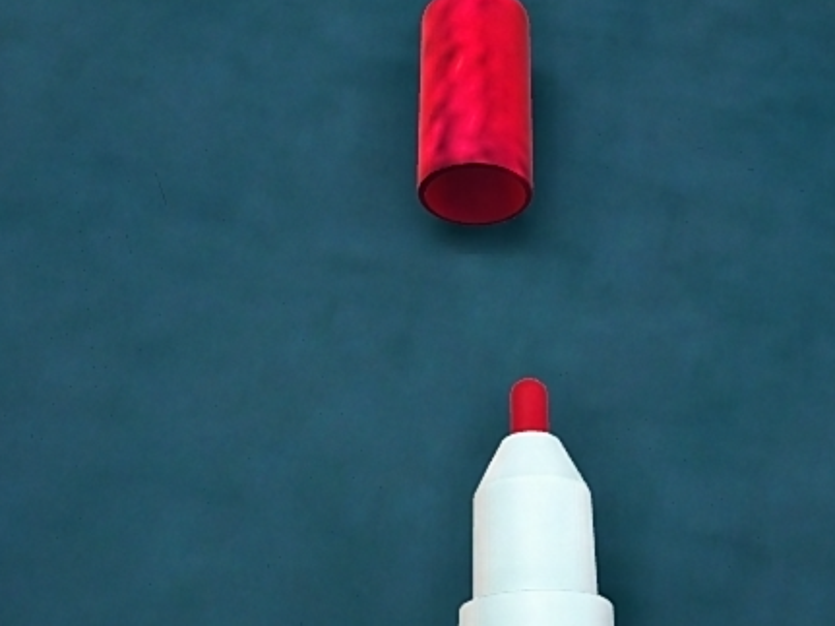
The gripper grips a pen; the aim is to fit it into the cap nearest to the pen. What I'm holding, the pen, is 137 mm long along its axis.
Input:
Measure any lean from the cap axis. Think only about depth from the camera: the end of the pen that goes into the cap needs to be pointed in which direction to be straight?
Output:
Toward the camera

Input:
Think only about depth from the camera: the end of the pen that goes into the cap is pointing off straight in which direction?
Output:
Away from the camera

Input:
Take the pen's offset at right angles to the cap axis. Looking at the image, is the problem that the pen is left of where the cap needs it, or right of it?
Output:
It's right of it.

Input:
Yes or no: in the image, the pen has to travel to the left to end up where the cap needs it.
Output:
Yes

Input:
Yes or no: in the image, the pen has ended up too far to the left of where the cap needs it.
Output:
No

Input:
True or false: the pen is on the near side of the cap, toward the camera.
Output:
True

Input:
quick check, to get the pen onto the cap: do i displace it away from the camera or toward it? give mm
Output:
away from the camera, 12 mm

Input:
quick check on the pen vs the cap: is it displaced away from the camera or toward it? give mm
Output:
toward the camera, 12 mm
